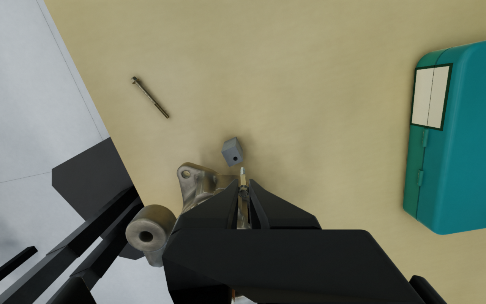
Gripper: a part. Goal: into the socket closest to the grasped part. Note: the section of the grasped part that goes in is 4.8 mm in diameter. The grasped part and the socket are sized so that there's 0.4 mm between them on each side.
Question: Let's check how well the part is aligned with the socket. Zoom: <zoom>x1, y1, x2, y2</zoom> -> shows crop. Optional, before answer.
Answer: <zoom>180, 130, 280, 230</zoom>
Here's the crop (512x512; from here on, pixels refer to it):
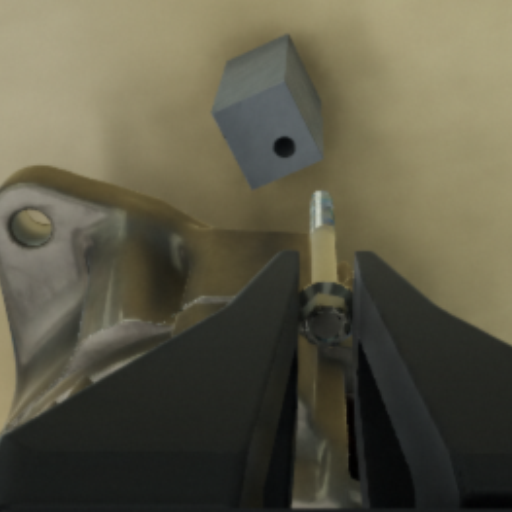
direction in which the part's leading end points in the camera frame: [-0.01, -0.21, 0.98]
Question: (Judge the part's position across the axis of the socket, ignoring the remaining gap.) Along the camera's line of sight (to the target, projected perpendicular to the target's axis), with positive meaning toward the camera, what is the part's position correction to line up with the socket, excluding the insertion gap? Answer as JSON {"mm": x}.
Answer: {"mm": 1.9}
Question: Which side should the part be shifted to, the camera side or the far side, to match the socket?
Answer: The camera side, 1.9 mm.
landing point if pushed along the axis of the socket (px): (320,155)
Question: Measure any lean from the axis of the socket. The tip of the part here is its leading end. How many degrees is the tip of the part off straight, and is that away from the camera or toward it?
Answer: 7°, away from the camera
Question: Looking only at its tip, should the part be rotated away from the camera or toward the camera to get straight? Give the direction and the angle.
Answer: Toward the camera, 7°
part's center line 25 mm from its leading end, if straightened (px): (323,252)
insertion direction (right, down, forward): [-0.02, -0.32, 0.95]
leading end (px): (321,200)
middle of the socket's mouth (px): (284,147)
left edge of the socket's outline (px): (273,147)
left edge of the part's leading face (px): (310,199)
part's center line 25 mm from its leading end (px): (323,239)
